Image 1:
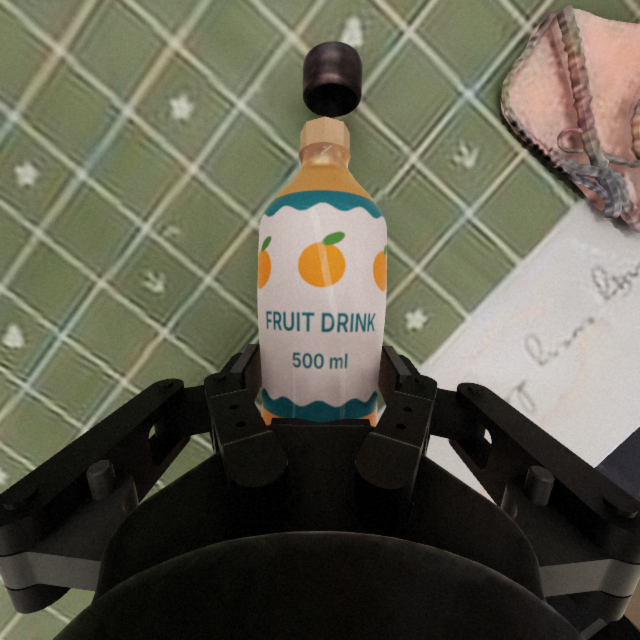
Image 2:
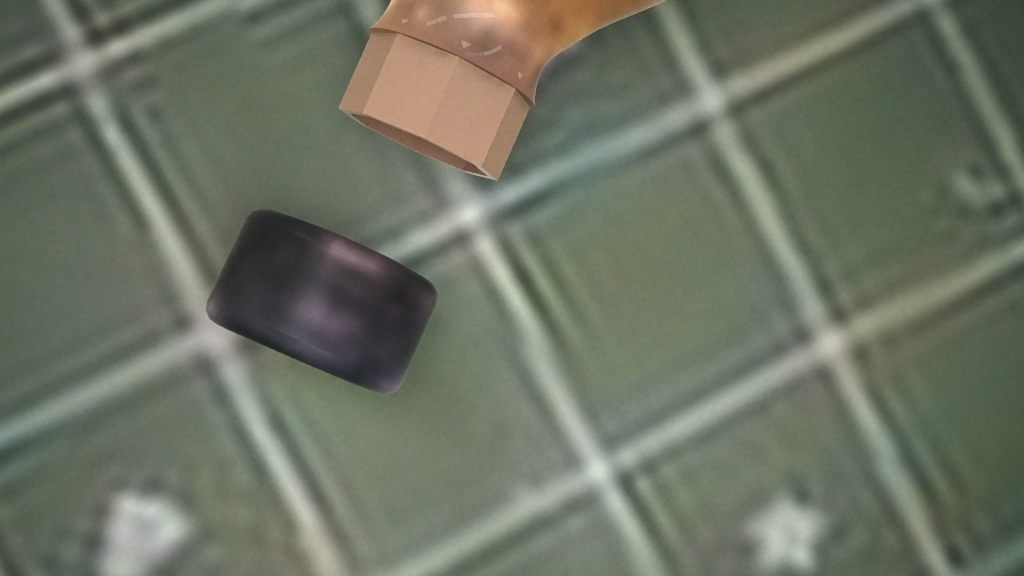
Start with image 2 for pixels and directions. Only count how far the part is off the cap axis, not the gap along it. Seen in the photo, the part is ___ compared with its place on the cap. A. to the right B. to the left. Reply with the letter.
A
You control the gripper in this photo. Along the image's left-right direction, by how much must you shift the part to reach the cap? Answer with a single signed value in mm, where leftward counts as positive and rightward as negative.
+3.3 mm
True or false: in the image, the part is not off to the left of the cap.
True
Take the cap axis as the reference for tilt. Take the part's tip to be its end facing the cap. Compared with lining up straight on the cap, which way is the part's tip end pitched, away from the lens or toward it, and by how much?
Away from the lens, 5°
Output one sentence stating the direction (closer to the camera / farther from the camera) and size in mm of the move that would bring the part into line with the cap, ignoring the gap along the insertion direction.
Move it 4.7 mm farther from the camera.
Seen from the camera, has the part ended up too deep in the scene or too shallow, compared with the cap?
Too shallow
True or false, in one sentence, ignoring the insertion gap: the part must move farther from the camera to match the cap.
True, it must move farther from the camera.
